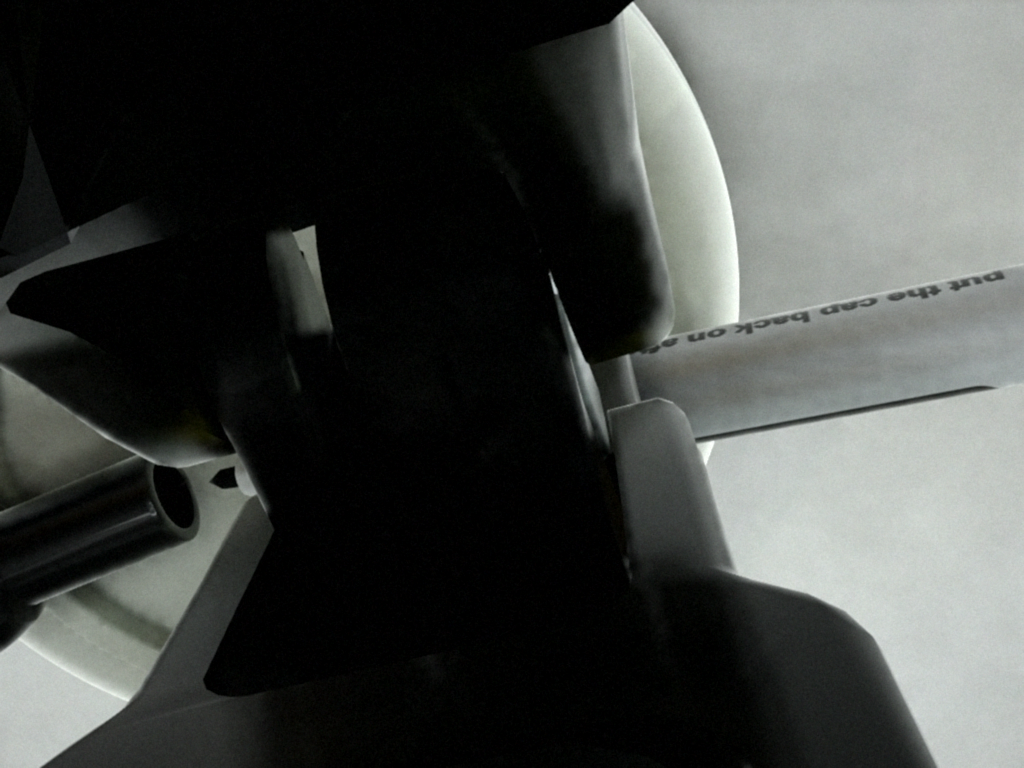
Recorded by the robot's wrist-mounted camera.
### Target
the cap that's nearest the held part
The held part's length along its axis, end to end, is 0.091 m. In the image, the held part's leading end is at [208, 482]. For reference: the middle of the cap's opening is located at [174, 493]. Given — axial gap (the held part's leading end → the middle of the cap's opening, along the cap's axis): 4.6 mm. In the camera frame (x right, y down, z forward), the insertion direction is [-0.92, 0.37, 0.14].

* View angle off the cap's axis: 65.5°
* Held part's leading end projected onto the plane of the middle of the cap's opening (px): [167, 499]
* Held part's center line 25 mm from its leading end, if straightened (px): [438, 387]

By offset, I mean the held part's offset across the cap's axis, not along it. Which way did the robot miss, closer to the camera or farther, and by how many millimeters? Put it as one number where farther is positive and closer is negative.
-2 mm

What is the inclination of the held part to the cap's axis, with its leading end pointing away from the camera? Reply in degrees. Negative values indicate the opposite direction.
6.0

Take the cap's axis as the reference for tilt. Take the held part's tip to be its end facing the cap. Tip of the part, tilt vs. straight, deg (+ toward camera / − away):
-6.0°

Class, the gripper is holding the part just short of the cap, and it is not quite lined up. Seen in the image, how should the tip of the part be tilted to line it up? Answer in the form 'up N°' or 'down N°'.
down 10.3°

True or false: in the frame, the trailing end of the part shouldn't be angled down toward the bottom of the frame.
True
